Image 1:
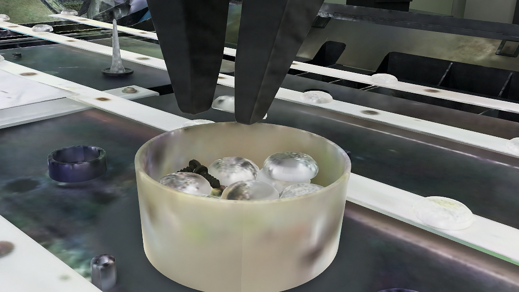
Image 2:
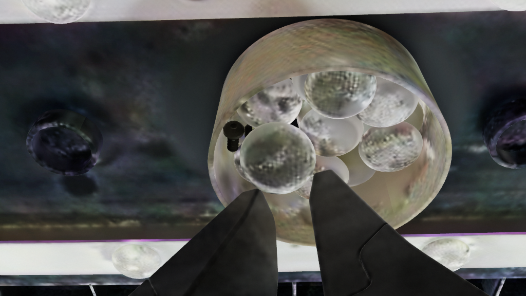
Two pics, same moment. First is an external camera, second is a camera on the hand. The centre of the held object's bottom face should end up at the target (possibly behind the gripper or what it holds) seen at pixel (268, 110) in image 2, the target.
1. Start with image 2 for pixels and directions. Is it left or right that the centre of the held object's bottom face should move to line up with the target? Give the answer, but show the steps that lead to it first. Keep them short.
Leading end at (277, 157), target at (268, 110)
Gap along the axis ≈ 15.3 mm
Pushed straight on, it lands at (277, 112)
Its miss has a component of 9.2 px right
Scale that way ≈ 4.38 px/mm
Offset = 9.2 / 4.38 = 2.1 mm
Final answer: Left

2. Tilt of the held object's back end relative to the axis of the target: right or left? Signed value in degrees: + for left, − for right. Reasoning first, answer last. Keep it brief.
Leading end at (277, 157)
10 mm back along its center line: (273, 175)
If it were straight, that would be at (278, 191)
The difference has a component of 4.8 px left
At about 5.23 px/mm, that's 4.8 / 5.23 = 0.9 mm
Its back end leans asin(0.9 / 10) = 5° that way, so its leading end points right
Final answer: 5

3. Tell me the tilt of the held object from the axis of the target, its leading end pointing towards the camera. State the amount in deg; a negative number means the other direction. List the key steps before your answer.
If it were straight, the held object would be seen about 41° from end-on
It's seen about 21° from end-on
Its back end leans 41 - 21 = 20° towards the camera, so its leading end points away from the camera
Final answer: -20
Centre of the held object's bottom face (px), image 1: (238, 113)
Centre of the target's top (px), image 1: (233, 161)
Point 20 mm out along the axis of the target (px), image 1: (235, 95)
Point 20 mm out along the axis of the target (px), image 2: (267, 170)
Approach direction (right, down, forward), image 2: [0.02, -0.65, 0.76]
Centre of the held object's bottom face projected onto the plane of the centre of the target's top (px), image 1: (237, 164)
